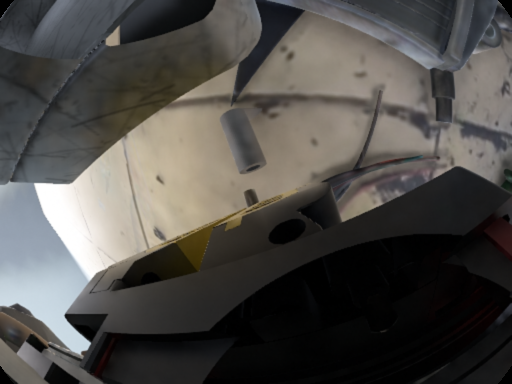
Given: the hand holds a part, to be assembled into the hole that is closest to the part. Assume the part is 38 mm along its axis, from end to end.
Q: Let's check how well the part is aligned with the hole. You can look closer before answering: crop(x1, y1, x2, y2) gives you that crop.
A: crop(190, 120, 290, 220)
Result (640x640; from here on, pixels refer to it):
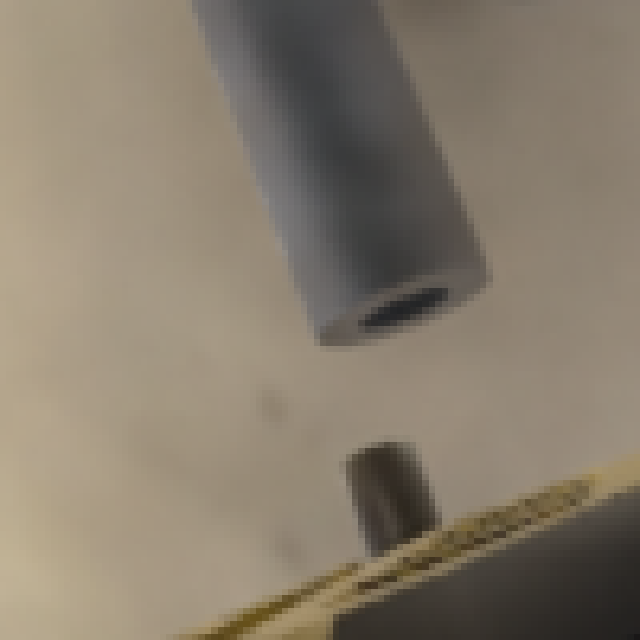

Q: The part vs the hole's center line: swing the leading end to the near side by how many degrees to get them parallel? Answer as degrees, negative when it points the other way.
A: 9

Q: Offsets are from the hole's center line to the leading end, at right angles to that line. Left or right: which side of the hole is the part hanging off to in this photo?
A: left

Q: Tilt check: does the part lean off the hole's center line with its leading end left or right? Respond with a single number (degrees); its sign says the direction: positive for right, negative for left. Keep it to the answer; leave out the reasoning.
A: 2

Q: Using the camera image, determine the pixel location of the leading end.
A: (377, 457)

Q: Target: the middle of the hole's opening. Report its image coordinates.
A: (404, 309)

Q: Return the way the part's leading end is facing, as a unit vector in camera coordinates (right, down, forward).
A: [-0.31, -0.90, 0.30]

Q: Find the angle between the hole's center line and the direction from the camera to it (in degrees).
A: 76 degrees

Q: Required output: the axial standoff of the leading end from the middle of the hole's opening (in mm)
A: 11 mm

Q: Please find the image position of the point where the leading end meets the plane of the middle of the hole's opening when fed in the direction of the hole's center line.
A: (331, 336)

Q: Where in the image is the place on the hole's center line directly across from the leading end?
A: (452, 429)
